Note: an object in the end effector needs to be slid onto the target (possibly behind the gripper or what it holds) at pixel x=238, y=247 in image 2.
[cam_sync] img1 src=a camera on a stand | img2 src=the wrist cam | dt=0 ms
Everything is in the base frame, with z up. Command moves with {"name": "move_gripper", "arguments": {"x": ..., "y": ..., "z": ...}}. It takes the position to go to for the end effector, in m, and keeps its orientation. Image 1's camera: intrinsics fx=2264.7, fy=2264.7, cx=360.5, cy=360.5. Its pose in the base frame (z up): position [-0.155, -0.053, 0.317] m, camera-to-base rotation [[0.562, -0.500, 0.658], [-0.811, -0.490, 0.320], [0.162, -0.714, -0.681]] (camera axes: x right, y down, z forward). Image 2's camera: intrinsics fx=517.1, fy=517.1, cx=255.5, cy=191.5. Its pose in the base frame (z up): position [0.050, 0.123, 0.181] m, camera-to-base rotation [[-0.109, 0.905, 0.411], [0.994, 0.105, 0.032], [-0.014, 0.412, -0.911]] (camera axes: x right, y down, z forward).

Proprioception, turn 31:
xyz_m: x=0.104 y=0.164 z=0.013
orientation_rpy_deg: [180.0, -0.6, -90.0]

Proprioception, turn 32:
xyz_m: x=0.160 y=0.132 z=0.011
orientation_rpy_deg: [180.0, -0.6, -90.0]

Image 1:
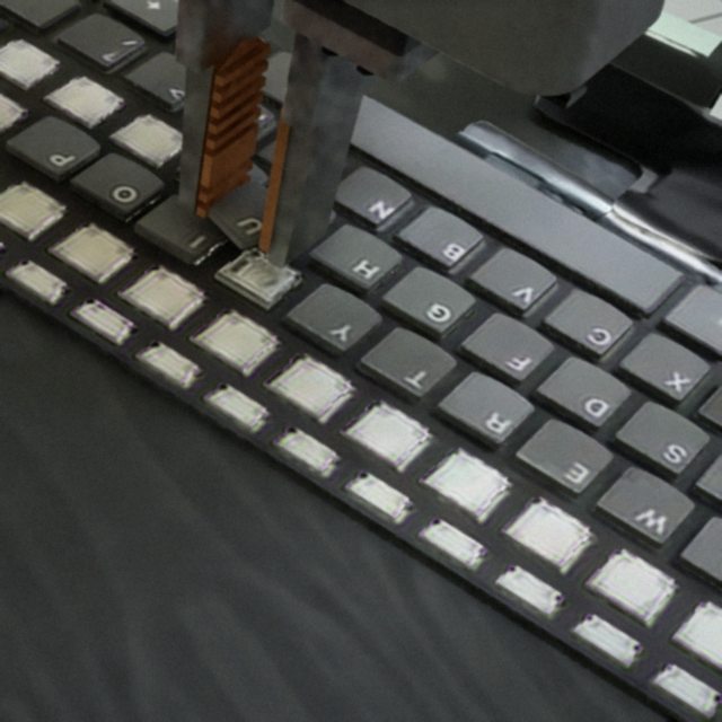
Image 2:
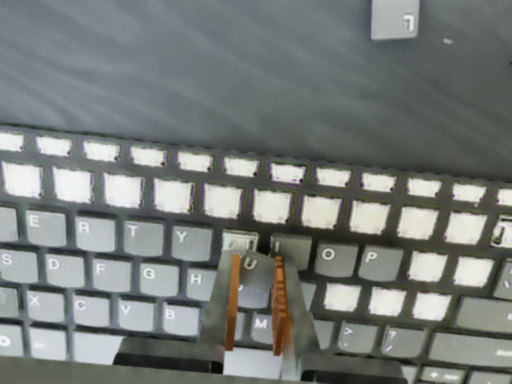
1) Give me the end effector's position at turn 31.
x=0.104 y=0.164 z=0.013
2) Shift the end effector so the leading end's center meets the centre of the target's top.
{"name": "move_gripper", "arguments": {"x": 0.155, "y": 0.124, "z": 0.003}}
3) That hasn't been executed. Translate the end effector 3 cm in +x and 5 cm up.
{"name": "move_gripper", "arguments": {"x": 0.190, "y": 0.132, "z": 0.061}}
